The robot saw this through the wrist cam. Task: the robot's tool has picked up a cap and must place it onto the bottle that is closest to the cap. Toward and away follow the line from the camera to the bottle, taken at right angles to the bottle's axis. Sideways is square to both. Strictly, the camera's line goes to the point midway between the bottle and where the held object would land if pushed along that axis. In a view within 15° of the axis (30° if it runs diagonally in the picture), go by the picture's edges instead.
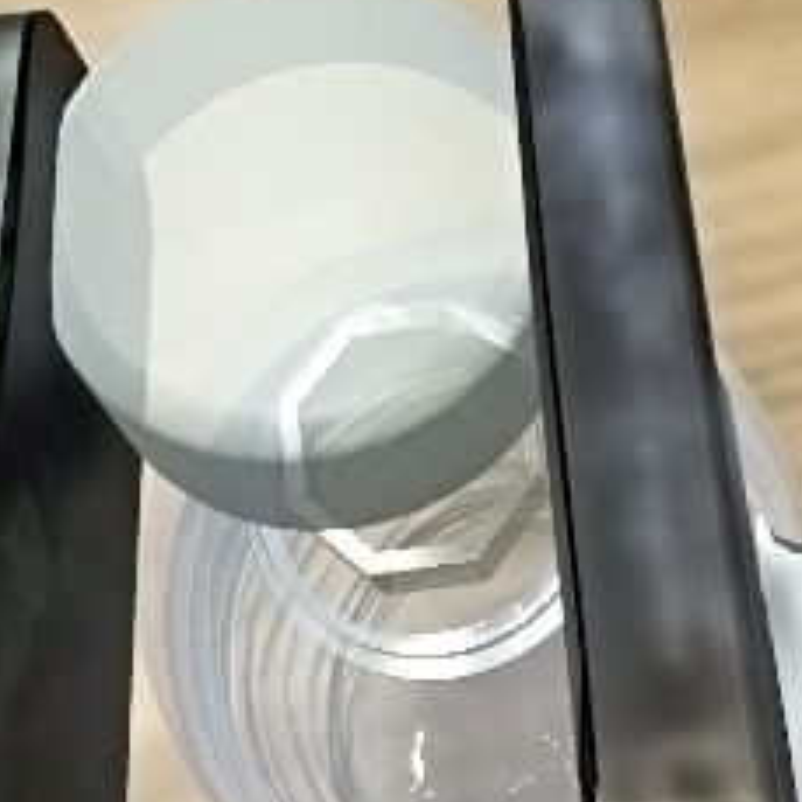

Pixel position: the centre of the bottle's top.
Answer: (407, 435)

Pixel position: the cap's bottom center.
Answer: (328, 278)

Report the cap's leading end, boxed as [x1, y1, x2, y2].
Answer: [86, 62, 579, 529]

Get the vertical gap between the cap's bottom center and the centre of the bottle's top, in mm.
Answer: 49.1

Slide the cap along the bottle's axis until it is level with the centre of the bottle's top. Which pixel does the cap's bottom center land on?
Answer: (443, 506)

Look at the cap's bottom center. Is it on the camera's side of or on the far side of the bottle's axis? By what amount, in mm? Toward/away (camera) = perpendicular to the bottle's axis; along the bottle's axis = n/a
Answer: 5.8 mm to the camera's side

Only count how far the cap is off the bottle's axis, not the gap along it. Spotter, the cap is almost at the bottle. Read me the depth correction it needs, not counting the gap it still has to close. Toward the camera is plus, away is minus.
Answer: -5.8 mm

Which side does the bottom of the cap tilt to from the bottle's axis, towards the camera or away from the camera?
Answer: Towards

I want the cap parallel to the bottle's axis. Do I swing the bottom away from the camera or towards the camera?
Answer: Away
